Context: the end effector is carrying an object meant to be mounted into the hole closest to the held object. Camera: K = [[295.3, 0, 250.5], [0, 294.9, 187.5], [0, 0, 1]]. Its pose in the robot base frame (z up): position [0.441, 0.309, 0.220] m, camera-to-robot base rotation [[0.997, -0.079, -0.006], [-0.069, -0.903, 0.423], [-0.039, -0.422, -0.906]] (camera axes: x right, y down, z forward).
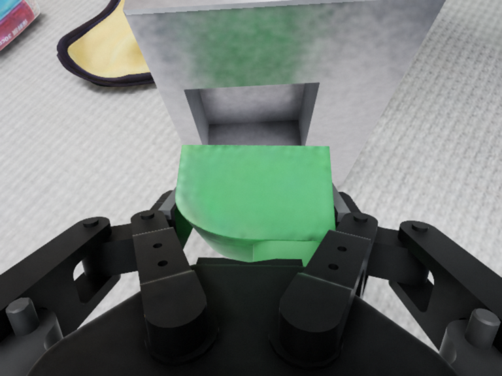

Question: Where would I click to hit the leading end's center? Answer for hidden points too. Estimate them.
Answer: [256, 175]
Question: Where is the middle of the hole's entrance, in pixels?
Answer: [253, 128]
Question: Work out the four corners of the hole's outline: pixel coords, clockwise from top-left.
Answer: [183, 89], [319, 82], [302, 155], [207, 159]
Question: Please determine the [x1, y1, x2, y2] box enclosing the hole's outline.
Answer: [183, 82, 319, 159]
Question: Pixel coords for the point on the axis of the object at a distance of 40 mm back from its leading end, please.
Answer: [254, 253]
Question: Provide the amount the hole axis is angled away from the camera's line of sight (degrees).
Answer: 54°
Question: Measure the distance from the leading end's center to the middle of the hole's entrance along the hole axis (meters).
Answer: 0.0297 m
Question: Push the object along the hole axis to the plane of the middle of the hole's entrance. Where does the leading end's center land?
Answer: [254, 129]
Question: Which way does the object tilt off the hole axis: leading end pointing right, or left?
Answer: Right
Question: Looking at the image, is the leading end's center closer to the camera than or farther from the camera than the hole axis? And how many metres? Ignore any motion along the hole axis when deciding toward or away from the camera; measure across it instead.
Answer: Farther, 0.0010 m
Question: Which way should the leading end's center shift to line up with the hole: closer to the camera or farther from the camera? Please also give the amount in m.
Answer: Closer, 0.0010 m
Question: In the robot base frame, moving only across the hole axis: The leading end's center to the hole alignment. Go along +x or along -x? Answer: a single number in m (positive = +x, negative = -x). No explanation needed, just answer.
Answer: -0.0003
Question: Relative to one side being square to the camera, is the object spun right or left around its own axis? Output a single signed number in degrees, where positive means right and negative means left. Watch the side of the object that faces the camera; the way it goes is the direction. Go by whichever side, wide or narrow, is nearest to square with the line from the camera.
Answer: -2
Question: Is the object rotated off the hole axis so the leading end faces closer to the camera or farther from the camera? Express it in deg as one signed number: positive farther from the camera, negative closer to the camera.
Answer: -3
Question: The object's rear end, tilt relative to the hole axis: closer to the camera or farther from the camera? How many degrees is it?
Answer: Farther, 3°
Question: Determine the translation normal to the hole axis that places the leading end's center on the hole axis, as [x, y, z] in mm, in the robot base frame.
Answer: [-0.3, 0.0, 1.0]
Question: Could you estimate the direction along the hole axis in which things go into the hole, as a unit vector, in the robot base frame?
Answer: [0.04, 1.00, 0.00]
